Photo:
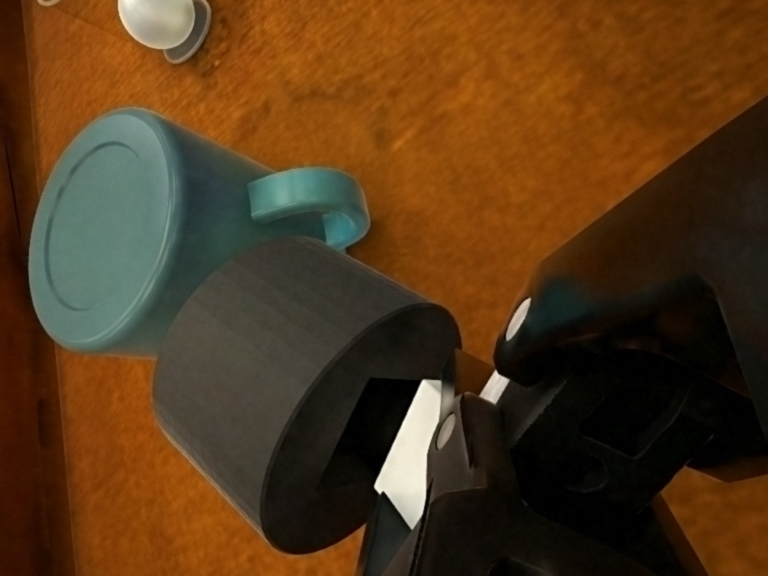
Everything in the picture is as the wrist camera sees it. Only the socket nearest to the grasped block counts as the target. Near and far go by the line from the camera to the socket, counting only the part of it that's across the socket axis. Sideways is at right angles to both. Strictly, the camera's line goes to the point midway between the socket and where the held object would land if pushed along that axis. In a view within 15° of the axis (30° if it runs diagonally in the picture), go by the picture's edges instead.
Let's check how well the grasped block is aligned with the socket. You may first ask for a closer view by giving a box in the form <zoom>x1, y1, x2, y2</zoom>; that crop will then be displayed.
<zoom>220, 246, 550, 576</zoom>
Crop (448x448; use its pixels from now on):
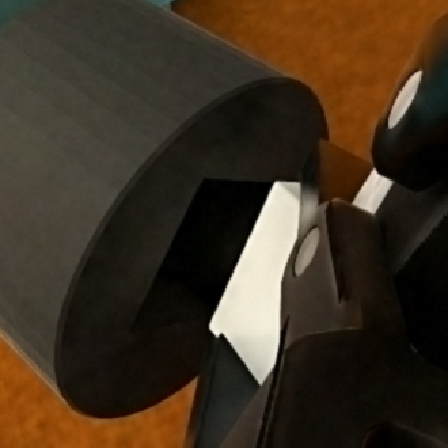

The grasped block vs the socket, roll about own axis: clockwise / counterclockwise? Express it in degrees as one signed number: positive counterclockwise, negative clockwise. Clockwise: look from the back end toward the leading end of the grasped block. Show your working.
Across its leading end, its midline runs from (266, 321) to (332, 183)
Matched to the socket, that would run from (260, 321) to (339, 184)
So it's rolled about 7° counterclockwise
Answer: +7

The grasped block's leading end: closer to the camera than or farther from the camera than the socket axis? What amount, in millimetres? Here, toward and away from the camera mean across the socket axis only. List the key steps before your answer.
Leading end at (299, 254), socket at (213, 253)
Gap along the axis ≈ 11.0 mm
Pushed straight in, it lands at (243, 215)
Its miss has a component of 3.9 px farther from the camera
Scale that way ≈ 2.89 px/mm
Offset = 3.9 / 2.89 = 1.3 mm
Answer: 1.3 mm farther

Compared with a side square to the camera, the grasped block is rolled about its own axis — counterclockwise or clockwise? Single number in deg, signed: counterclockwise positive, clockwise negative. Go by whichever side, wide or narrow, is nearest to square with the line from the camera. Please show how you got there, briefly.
Across its leading end, its midline runs from (266, 321) to (332, 183)
Square to the camera, that would run from (243, 316) to (353, 193)
So it's rolled about 28° counterclockwise
Answer: +28

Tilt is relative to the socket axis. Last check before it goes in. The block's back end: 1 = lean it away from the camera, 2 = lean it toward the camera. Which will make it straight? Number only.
1

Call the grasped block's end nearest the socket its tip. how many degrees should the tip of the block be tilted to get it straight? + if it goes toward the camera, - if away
+12°
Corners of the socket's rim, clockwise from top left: (202, 178), (287, 183), (222, 314), (127, 333)
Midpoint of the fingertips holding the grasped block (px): (323, 263)
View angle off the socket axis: 64°
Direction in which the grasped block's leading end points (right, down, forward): [-0.55, -0.41, 0.72]
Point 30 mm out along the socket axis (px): (377, 376)
